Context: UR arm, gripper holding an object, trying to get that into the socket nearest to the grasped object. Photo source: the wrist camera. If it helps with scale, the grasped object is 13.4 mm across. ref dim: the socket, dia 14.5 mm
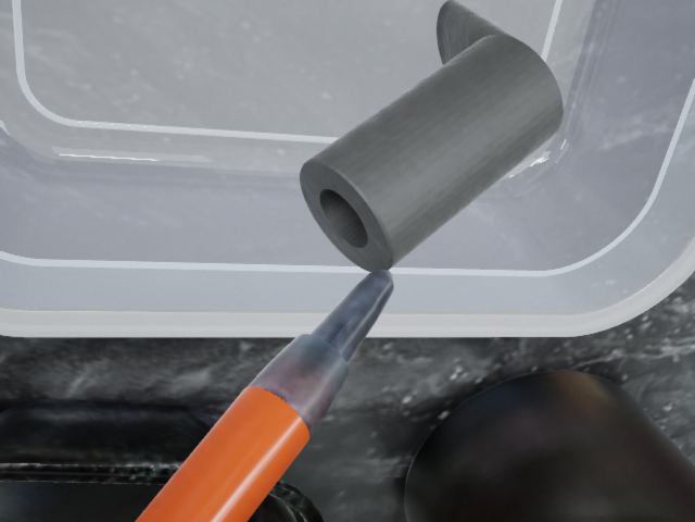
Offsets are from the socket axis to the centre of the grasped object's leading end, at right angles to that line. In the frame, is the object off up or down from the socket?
down

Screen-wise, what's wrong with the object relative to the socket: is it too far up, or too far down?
It's too far down on the screen.

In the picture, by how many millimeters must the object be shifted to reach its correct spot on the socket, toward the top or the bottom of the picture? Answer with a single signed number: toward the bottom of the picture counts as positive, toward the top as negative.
-13.9 mm

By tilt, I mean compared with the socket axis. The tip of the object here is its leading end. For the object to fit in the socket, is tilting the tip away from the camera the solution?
No

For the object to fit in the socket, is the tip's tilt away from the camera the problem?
Yes

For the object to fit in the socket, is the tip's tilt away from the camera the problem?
Yes

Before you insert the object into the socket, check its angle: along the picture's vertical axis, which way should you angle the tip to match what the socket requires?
Down

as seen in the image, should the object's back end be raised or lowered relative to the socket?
it should be raised.

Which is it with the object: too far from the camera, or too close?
Too close to the camera, 10.1 mm.

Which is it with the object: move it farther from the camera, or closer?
Move it farther from the camera, 10.1 mm.

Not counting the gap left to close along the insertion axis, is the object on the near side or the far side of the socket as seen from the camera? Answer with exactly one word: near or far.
near
